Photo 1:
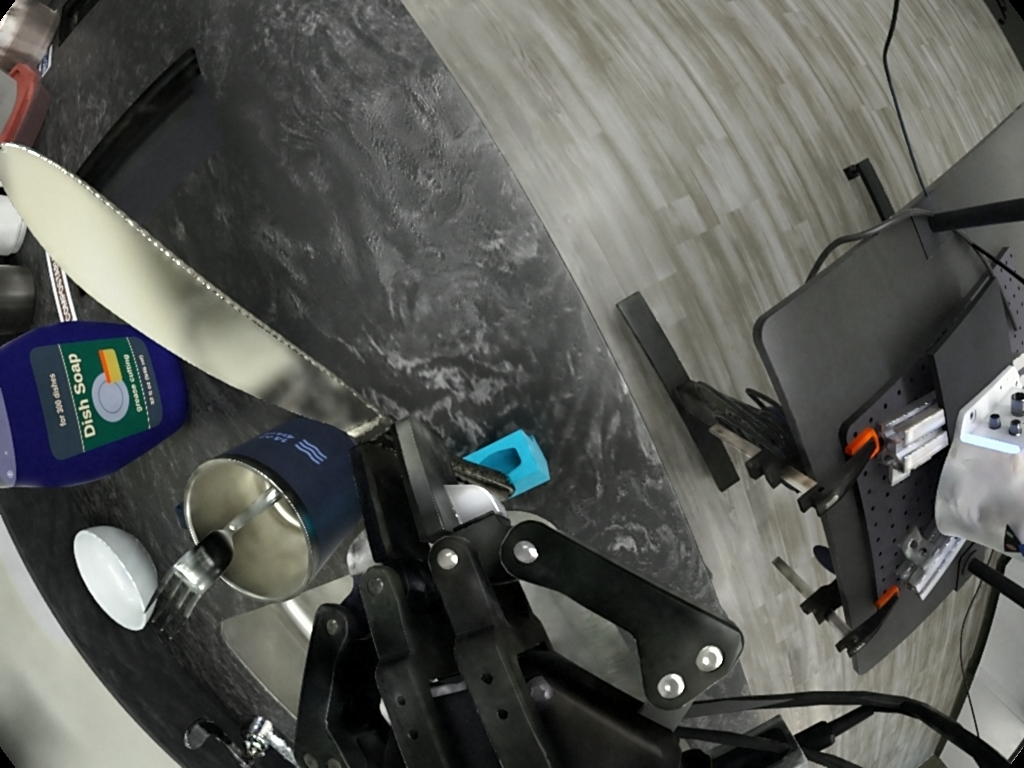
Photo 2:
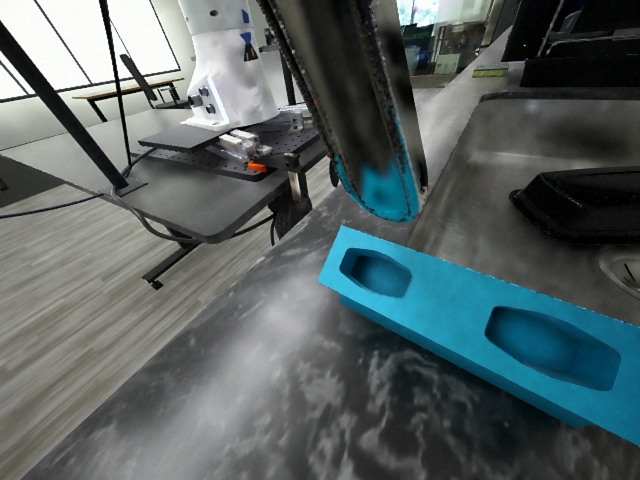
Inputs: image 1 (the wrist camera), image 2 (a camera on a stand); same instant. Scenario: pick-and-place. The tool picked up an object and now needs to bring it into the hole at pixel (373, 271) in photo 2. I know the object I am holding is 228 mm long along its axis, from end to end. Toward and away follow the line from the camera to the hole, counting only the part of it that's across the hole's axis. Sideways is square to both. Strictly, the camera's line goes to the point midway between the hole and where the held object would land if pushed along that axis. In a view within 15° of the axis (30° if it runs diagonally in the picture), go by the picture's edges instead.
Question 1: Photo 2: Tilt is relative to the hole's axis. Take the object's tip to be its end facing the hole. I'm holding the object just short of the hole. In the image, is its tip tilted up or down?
Up

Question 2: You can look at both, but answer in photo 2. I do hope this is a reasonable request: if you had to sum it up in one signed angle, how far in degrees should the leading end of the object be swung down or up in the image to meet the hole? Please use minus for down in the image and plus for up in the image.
-3°

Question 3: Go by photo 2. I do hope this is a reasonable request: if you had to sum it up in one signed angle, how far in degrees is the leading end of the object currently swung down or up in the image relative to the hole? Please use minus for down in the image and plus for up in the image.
+3°

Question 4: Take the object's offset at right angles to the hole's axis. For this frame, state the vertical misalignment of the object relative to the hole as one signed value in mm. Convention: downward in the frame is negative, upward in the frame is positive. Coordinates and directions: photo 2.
+18.0 mm

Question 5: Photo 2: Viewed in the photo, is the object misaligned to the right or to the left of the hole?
Right

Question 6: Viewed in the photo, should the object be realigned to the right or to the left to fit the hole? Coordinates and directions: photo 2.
Left
